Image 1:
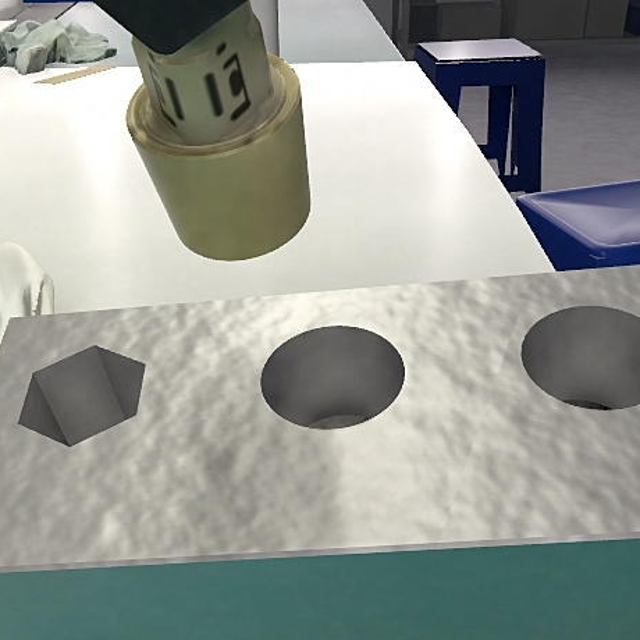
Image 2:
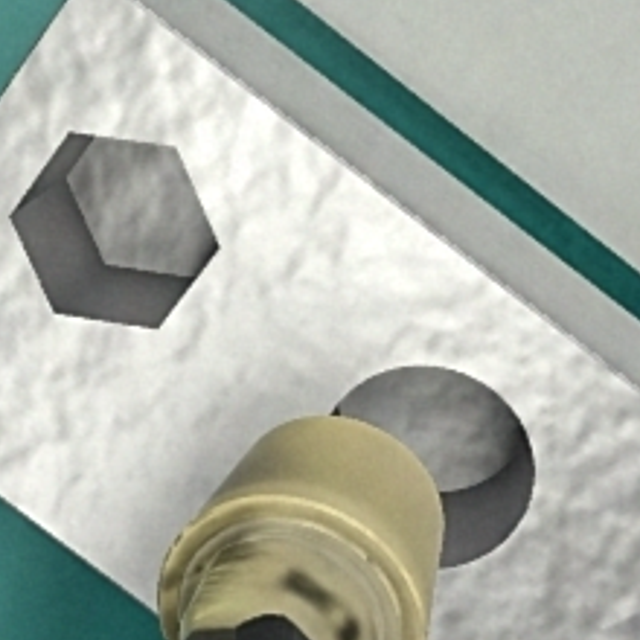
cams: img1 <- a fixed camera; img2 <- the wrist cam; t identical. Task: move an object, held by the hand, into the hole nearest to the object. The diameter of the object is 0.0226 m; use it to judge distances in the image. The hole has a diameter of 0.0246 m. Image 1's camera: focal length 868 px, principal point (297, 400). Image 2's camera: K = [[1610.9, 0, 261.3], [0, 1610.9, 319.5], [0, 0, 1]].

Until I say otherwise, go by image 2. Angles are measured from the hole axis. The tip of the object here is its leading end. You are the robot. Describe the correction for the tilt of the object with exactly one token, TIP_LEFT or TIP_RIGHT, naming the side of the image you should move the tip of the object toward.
TIP_LEFT
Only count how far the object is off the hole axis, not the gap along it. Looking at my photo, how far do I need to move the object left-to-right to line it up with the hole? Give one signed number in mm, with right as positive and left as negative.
+7.8 mm
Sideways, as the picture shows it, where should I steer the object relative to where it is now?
Further right
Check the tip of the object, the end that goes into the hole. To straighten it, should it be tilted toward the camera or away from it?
Away from it
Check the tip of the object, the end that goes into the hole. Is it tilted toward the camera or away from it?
Toward the camera
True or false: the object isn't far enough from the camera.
True
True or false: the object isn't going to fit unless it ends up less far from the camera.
False
